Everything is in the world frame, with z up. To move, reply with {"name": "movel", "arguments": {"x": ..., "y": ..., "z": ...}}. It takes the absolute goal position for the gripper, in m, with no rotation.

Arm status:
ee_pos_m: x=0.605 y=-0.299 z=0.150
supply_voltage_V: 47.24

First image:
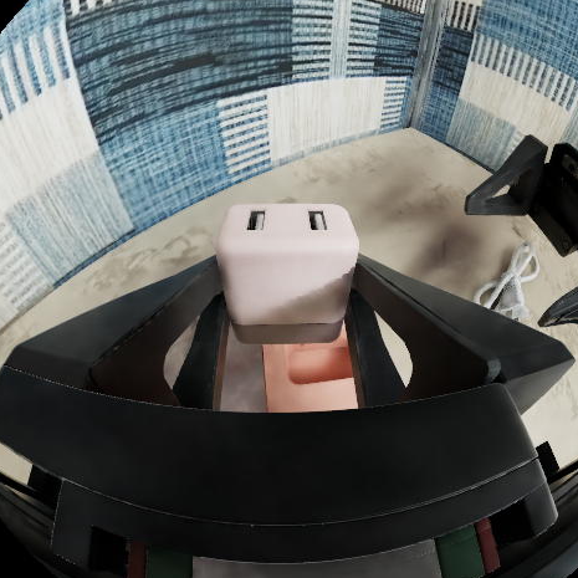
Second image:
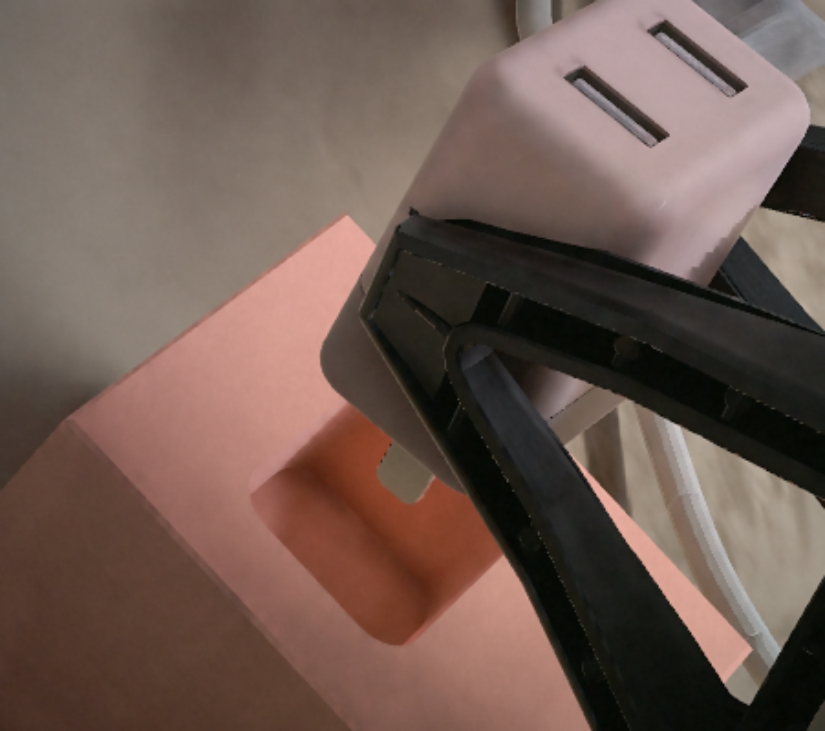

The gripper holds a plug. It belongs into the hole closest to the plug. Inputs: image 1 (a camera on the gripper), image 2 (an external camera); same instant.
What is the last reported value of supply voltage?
47.24 V
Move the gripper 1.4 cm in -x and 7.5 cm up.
{"name": "movel", "arguments": {"x": 0.591, "y": -0.299, "z": 0.225}}
